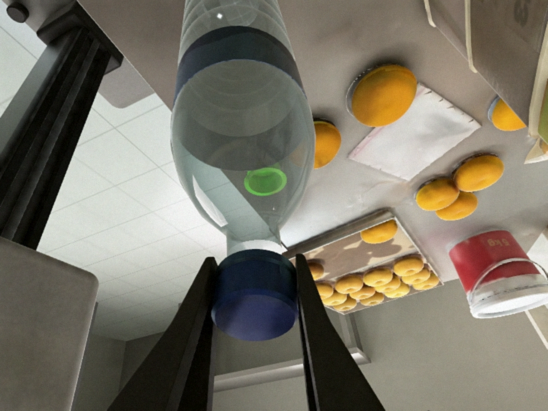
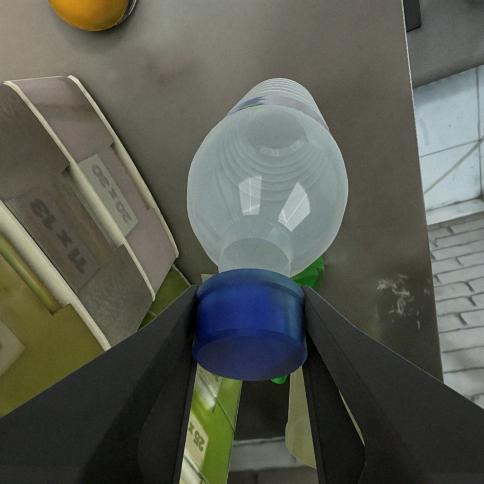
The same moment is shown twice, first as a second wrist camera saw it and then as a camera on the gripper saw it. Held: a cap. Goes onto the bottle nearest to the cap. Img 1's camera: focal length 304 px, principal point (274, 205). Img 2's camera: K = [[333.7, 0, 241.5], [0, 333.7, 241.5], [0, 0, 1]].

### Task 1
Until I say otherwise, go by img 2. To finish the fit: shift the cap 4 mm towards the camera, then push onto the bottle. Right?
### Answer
Not yet. Tilt the cap's rear end 6° left and 17° towards the camera, pivoting on its leading end. Then make that move, and push it straight on.
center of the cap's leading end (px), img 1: (256, 278)
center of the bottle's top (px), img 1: (254, 253)
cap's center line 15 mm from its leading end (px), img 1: (255, 308)
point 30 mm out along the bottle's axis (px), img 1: (260, 319)
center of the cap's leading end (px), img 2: (250, 301)
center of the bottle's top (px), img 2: (253, 269)
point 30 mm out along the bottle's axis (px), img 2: (244, 329)
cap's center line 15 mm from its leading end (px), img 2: (249, 344)
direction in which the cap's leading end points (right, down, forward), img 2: [0.03, -0.73, 0.68]
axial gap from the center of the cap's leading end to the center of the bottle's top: 13 mm
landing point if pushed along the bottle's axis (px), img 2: (253, 277)
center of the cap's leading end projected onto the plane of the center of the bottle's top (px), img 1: (254, 250)
